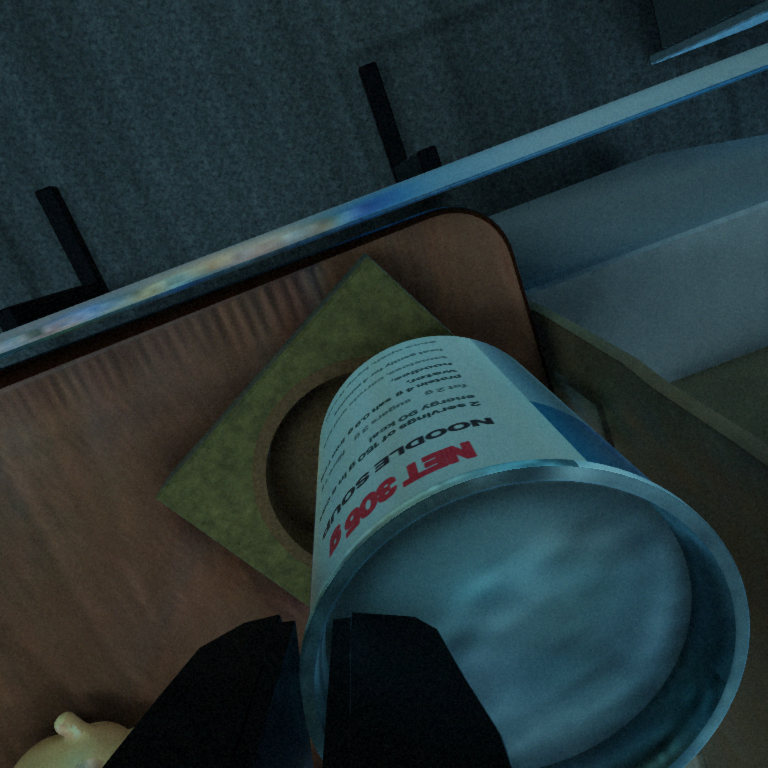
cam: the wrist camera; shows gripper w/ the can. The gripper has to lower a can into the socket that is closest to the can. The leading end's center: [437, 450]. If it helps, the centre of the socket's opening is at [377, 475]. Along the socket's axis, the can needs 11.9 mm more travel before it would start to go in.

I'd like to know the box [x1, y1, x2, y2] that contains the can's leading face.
[319, 335, 552, 553]

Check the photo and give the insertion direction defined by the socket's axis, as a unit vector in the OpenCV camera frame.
[-0.08, -0.27, 0.96]

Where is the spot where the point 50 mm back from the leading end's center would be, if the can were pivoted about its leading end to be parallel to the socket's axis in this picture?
[482, 553]

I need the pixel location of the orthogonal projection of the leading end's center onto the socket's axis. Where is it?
[380, 493]

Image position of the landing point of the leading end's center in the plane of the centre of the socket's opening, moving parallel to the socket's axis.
[430, 434]

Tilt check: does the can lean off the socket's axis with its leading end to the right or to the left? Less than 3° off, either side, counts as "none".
none

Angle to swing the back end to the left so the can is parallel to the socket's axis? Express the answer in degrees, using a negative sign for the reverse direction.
-0.5

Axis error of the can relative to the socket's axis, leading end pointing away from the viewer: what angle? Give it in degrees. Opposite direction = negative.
-1.2

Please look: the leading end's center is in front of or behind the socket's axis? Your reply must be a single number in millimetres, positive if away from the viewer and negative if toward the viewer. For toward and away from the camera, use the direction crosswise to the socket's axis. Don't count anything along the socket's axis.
-7
